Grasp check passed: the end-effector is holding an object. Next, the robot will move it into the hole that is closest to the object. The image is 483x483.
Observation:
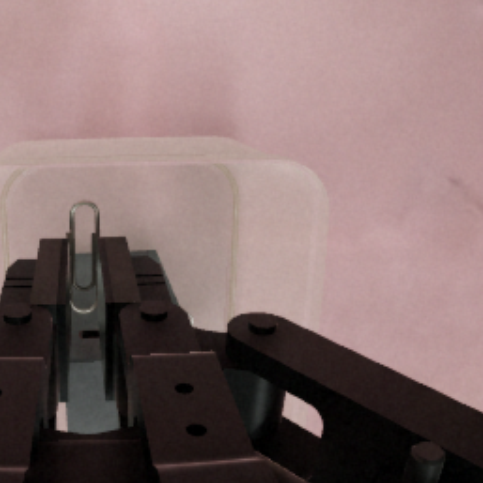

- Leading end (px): [84, 313]
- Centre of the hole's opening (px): [102, 333]
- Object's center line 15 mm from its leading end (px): [83, 255]
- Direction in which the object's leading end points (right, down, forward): [0.02, 0.95, 0.32]
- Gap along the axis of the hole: 9.2 mm
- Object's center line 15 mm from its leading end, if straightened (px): [82, 255]
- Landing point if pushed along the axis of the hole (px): [85, 346]
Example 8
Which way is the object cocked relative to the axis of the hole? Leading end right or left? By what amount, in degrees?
1° left
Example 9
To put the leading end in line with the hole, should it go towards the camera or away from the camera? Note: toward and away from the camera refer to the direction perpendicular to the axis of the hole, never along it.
Away
